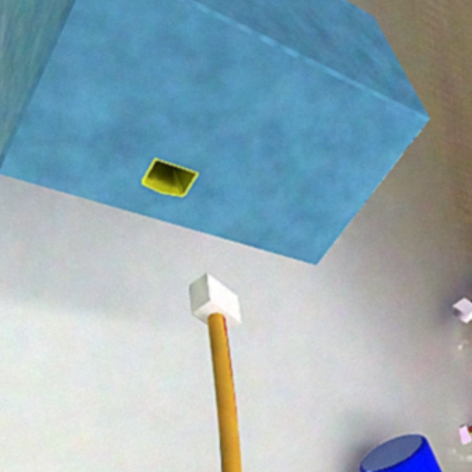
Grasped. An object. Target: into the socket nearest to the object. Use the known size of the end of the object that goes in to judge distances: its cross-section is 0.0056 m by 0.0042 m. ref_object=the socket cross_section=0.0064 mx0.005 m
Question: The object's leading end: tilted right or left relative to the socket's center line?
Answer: Right

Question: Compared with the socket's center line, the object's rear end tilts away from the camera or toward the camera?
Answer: Toward

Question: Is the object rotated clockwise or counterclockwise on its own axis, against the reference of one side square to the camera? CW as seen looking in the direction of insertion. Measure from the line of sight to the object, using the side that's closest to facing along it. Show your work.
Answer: Across its leading end, its midline runs from [202, 298] to [222, 283]
Square to the camera, that would run from [198, 293] to [225, 288]
So it's rolled about 35° counterclockwise
Answer: Counterclockwise

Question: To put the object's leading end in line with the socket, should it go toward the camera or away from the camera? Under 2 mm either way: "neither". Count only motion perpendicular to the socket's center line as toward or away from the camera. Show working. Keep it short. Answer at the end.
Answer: Leading end at [212, 290], socket at [169, 179]
Gap along the axis ≈ 28.1 mm
Pushed straight in, it lands at [159, 145]
Its miss has a component of 35.8 px toward the camera
Scale that way ≈ 5.65 px/mm
Offset = 35.8 / 5.65 = 6.3 mm
Answer: Away

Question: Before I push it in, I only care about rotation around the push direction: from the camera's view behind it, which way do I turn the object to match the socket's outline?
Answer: Counterclockwise

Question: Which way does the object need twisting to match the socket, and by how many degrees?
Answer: Counterclockwise, 19°

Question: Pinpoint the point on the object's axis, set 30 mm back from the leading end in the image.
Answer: [252, 467]

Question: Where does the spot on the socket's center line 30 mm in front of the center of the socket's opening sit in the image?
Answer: [224, 331]

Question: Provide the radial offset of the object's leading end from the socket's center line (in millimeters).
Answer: 6.3 mm
